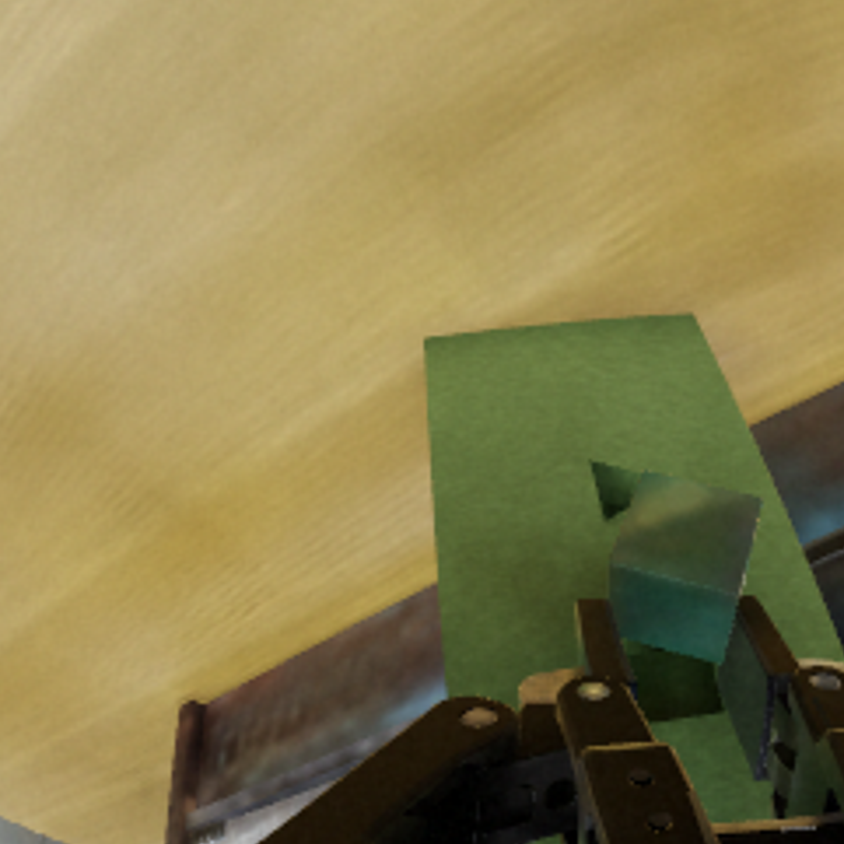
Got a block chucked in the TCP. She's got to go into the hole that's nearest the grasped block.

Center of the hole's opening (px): (670, 666)
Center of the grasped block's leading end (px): (679, 602)
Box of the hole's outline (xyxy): [600, 610, 743, 727]
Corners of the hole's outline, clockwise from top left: (600, 625), (713, 610), (743, 709), (622, 727)
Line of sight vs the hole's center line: 33°
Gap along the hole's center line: 16.4 mm
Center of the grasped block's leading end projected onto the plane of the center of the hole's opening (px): (672, 644)

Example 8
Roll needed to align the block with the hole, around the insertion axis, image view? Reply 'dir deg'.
ccw 28

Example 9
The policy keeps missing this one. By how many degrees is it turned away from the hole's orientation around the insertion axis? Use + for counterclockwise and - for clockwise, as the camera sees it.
-28°

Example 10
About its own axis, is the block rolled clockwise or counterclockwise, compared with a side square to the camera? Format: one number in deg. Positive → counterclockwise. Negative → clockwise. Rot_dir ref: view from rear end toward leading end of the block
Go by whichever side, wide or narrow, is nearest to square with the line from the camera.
-8

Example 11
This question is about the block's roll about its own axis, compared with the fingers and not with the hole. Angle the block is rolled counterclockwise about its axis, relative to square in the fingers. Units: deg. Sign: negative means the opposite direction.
-22

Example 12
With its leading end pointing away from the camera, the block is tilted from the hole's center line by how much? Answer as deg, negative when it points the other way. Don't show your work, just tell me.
3

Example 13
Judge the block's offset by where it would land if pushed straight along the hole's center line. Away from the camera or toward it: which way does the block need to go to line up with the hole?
toward
